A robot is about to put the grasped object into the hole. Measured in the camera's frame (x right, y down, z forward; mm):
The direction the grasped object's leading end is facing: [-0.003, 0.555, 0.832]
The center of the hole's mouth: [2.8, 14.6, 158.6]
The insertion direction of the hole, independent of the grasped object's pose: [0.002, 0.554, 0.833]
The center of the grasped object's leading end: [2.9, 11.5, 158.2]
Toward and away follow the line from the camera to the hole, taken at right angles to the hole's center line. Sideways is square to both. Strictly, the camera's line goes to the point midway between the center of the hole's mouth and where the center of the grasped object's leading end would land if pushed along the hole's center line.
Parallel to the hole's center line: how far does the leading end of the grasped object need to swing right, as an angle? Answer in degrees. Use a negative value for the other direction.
0
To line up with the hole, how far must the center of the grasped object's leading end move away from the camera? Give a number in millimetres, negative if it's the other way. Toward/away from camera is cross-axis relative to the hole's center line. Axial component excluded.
-2.4
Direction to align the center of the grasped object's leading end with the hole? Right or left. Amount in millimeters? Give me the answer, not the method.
0.0 mm
